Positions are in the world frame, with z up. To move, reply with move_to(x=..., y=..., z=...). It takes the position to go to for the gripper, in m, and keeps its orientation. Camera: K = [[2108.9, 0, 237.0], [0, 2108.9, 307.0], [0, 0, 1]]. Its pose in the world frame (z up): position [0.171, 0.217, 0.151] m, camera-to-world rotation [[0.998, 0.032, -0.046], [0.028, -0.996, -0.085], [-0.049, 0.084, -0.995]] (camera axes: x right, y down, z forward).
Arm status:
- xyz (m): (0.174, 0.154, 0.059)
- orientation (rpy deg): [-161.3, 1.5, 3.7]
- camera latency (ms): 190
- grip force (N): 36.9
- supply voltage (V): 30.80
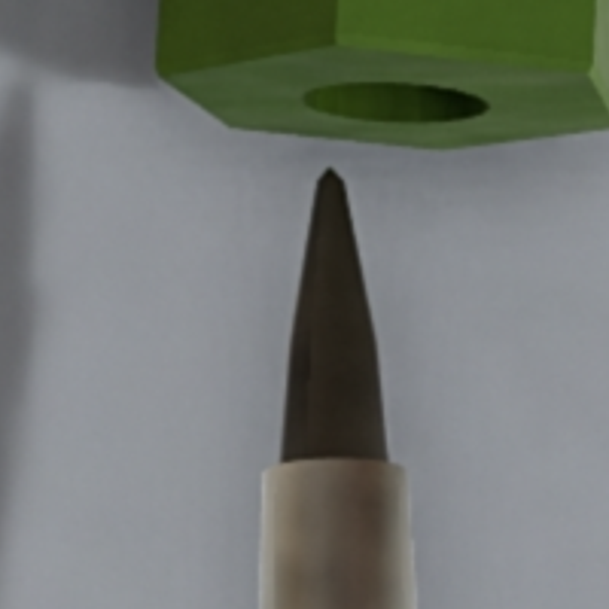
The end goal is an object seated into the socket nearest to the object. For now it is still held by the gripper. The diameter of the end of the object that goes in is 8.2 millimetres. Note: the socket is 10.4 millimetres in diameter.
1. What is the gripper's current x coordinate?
0.174
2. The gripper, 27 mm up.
move_to(x=0.174, y=0.154, z=0.086)
